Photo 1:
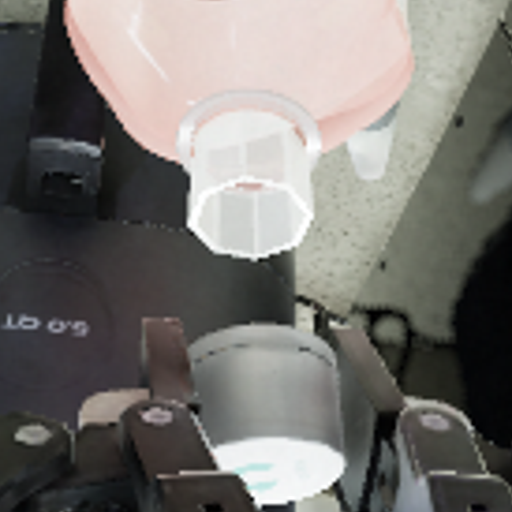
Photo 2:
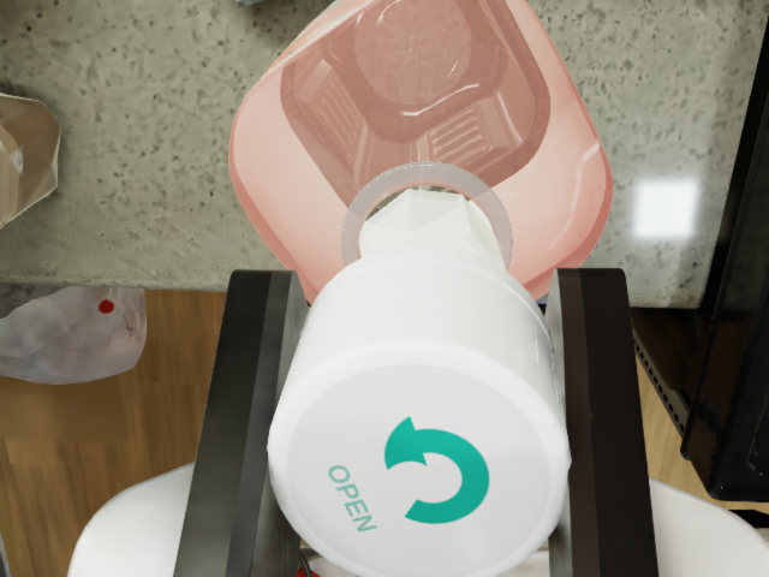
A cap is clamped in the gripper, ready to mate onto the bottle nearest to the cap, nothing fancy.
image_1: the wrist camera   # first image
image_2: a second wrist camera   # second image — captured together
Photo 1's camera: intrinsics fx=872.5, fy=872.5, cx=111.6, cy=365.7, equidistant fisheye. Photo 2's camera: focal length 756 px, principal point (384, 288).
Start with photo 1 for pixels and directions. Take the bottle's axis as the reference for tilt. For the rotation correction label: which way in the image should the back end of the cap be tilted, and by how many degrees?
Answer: Left, 4°

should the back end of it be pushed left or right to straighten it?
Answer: left

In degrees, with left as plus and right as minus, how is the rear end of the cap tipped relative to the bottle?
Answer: -4°

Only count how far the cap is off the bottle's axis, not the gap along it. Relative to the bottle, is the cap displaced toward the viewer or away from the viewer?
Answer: Away from the viewer

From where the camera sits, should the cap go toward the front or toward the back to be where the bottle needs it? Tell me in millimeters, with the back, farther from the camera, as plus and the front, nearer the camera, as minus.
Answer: -6.9 mm
